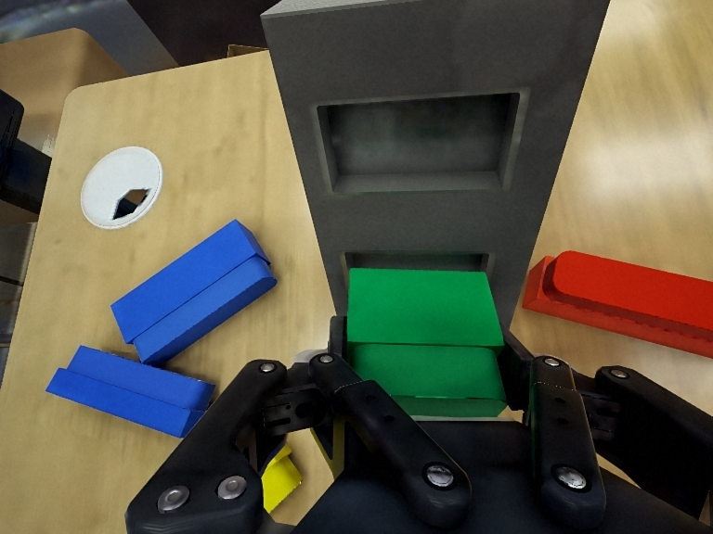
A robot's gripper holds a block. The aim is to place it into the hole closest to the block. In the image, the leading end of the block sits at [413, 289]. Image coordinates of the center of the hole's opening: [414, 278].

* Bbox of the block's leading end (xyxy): [349, 267, 486, 309]
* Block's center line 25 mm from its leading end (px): [417, 334]
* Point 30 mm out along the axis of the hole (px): [412, 327]
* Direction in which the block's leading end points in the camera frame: [0.02, -0.76, 0.64]
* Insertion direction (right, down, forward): [0.14, -0.71, 0.69]
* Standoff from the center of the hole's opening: 7.1 mm
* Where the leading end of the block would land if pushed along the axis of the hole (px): [413, 279]

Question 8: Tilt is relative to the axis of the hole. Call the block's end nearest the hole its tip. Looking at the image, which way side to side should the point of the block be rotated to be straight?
Right

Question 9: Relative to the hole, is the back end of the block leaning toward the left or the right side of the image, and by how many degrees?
Toward the right side, 6 degrees

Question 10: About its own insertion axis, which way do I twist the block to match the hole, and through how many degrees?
Counterclockwise, through 8 degrees.

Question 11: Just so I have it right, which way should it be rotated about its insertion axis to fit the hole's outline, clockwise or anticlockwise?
Anticlockwise

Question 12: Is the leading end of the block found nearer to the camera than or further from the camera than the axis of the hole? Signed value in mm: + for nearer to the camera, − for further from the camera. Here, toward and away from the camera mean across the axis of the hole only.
-0.3

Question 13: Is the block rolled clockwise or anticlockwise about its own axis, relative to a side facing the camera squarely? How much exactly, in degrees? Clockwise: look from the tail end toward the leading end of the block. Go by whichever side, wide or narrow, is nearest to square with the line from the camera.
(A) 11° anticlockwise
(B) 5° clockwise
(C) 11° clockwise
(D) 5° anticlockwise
C
